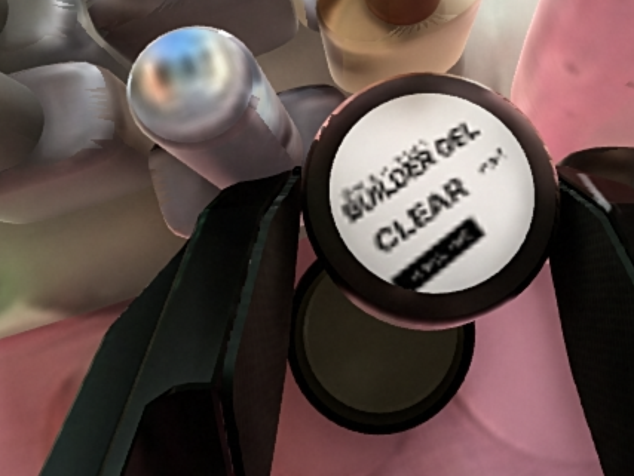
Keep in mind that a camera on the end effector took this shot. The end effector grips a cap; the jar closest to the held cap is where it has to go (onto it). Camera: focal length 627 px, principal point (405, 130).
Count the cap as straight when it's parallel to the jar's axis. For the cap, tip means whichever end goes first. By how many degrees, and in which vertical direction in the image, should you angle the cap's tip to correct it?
5° up
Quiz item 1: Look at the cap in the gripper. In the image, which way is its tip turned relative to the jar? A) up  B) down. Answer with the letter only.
B
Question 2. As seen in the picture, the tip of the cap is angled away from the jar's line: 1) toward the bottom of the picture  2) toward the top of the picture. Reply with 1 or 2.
1
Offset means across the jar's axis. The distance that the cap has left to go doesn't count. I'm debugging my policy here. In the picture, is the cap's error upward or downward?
Upward
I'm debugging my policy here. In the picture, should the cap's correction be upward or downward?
Downward
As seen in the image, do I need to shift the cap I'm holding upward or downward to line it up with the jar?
downward
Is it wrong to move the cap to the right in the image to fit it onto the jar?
Yes
